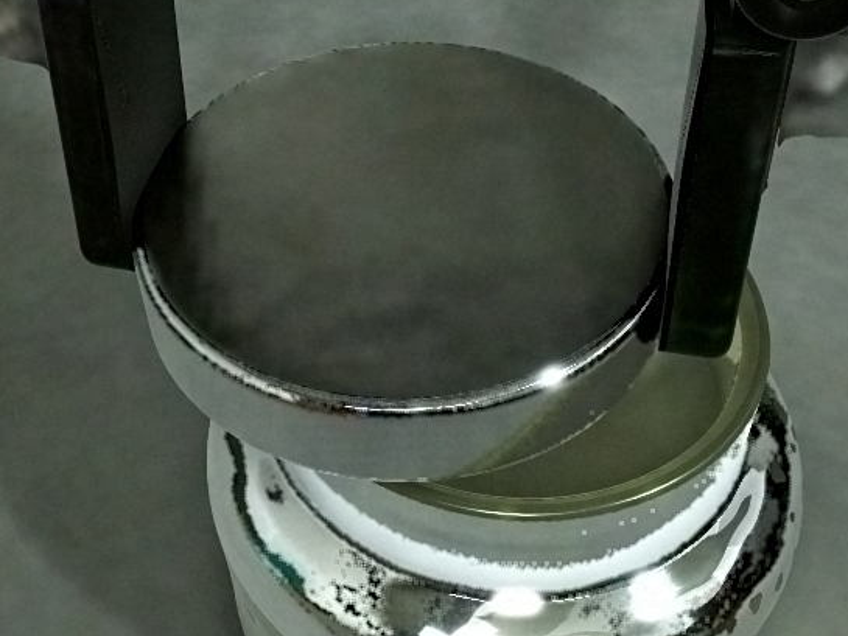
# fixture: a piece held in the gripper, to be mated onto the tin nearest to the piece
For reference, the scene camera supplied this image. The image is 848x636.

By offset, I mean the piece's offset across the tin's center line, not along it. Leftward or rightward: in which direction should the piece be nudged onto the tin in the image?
Rightward
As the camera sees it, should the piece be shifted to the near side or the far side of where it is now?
the near side
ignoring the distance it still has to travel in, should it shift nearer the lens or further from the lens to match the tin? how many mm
nearer the lens, 3.4 mm
